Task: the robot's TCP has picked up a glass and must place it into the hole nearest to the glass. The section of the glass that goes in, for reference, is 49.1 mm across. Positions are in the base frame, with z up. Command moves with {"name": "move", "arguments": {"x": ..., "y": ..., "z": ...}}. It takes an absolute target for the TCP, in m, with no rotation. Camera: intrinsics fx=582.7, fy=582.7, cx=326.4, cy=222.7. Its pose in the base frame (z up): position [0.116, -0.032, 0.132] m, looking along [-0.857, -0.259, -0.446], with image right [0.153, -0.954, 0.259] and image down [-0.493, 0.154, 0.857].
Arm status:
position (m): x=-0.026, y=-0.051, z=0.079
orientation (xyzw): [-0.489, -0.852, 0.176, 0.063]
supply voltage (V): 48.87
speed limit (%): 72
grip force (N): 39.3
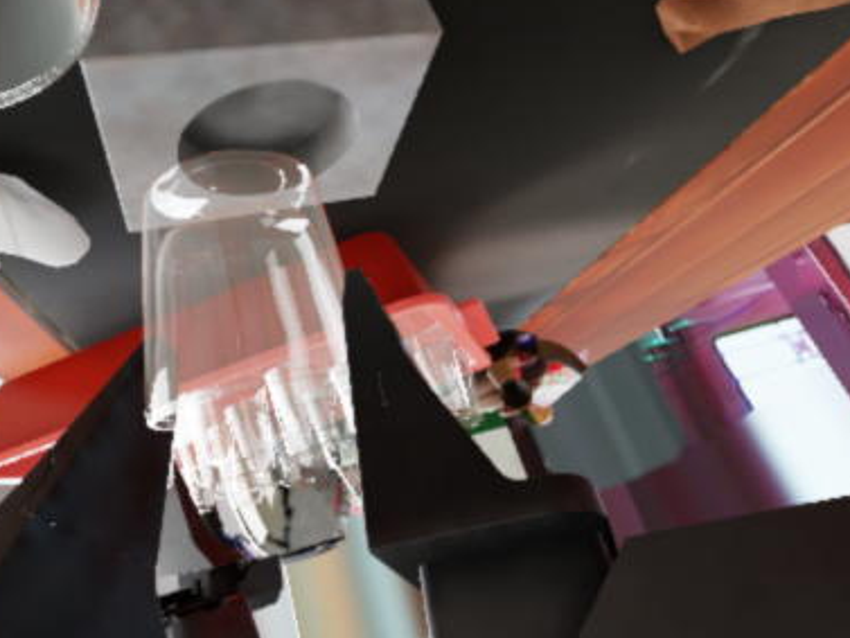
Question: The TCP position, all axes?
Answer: x=-0.026, y=-0.051, z=0.079
